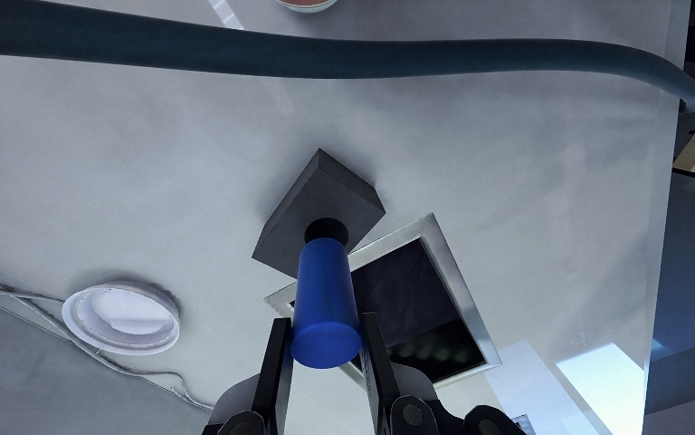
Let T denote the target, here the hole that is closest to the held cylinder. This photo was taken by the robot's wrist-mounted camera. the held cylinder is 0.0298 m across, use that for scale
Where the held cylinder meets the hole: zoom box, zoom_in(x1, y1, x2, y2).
zoom_in(230, 140, 440, 350)
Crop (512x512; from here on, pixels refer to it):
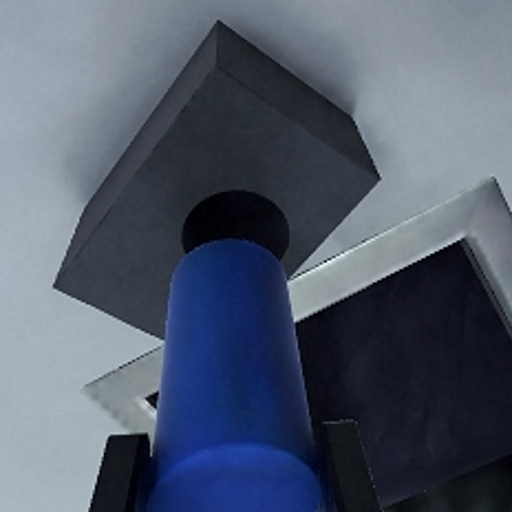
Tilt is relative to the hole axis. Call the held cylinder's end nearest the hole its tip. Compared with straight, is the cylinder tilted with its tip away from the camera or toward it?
It's tilted with its tip away from the camera.
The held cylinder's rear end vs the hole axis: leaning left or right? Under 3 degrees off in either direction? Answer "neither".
neither
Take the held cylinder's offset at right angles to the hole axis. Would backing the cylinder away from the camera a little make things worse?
Yes
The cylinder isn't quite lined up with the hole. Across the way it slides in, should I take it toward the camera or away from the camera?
toward
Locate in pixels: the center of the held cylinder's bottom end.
[229, 287]
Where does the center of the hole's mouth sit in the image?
[235, 237]
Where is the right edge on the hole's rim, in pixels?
[290, 236]
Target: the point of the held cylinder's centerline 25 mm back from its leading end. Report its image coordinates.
[231, 355]
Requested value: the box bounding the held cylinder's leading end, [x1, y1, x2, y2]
[170, 238, 286, 332]
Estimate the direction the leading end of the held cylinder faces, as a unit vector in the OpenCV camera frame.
[-0.10, -0.46, 0.88]
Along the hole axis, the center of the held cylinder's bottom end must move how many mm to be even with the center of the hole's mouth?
19.2 mm
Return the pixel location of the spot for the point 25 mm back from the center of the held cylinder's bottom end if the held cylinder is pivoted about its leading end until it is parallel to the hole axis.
[229, 358]
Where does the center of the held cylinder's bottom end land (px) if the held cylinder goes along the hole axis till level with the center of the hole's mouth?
[229, 244]
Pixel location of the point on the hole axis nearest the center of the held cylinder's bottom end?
[236, 279]
